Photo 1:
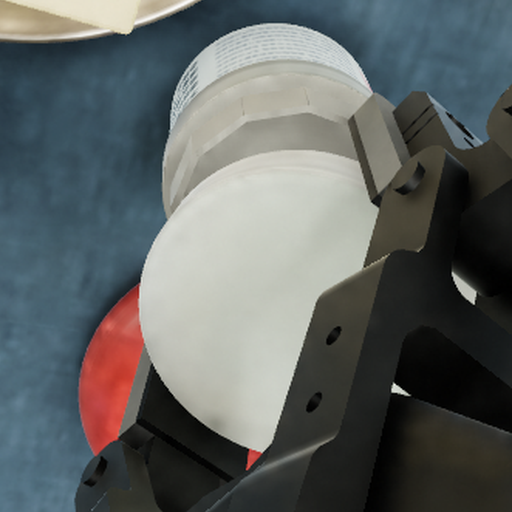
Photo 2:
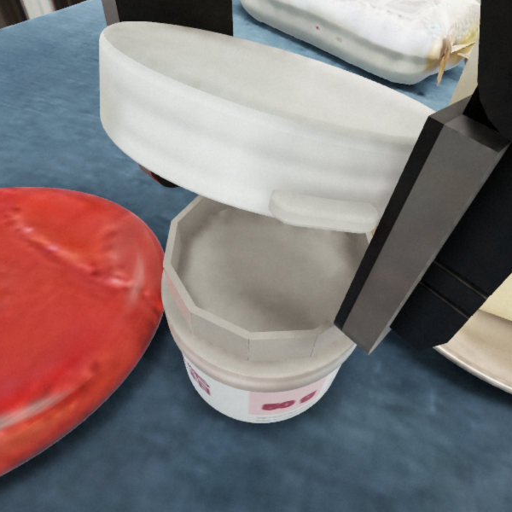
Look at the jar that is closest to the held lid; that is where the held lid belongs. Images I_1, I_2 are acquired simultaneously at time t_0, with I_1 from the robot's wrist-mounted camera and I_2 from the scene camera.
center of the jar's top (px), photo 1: (291, 216)
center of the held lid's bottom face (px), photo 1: (303, 295)
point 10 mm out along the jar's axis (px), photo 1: (296, 243)
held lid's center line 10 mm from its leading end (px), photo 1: (295, 322)
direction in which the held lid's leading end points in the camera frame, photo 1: [0.15, -0.35, 0.92]
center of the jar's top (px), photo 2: (275, 240)
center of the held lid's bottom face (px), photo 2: (279, 140)
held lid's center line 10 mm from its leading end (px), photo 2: (294, 79)
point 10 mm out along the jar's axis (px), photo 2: (279, 207)
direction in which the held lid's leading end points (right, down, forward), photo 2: [-0.27, 0.82, 0.49]
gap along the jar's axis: 25.2 mm
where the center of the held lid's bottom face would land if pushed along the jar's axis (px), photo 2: (270, 239)
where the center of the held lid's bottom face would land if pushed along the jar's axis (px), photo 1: (289, 222)
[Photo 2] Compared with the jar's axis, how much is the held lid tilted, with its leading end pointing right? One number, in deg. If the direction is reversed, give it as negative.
-8
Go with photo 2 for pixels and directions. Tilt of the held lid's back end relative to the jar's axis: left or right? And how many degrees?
right, 8 deg
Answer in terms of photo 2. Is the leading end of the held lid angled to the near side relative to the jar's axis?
yes
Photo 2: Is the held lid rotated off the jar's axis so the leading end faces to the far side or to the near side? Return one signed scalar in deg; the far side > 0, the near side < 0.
-14
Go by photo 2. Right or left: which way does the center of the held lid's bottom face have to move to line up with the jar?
right
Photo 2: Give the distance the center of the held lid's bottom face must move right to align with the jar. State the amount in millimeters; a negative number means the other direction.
1.2
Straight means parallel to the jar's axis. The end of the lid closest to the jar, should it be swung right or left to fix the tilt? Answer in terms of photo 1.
It should be swung left.
